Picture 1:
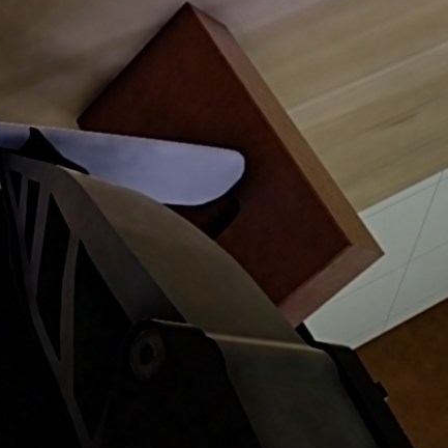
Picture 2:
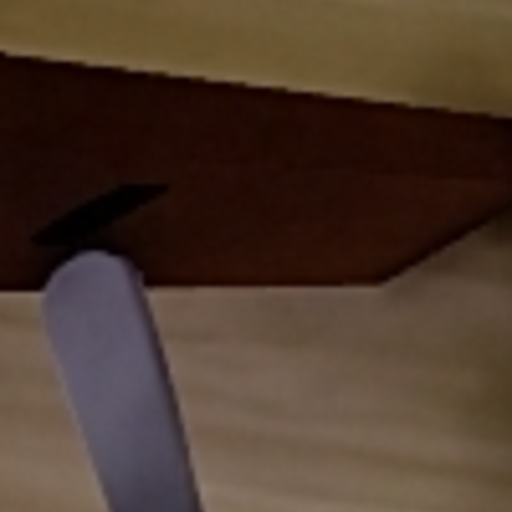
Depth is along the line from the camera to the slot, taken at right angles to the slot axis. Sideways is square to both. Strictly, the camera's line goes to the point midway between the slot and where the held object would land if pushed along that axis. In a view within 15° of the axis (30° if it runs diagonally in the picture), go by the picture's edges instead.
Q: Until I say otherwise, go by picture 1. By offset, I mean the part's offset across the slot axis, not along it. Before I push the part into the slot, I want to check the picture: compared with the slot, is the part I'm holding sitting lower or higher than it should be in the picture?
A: higher
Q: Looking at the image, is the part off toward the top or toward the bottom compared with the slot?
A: It's off toward the top of the image.
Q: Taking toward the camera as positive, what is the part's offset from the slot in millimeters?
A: 4.9 mm
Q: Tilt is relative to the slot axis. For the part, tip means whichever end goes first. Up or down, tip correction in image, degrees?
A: Down 4.8°
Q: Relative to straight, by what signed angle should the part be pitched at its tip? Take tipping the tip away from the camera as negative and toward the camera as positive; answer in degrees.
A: +4.3°
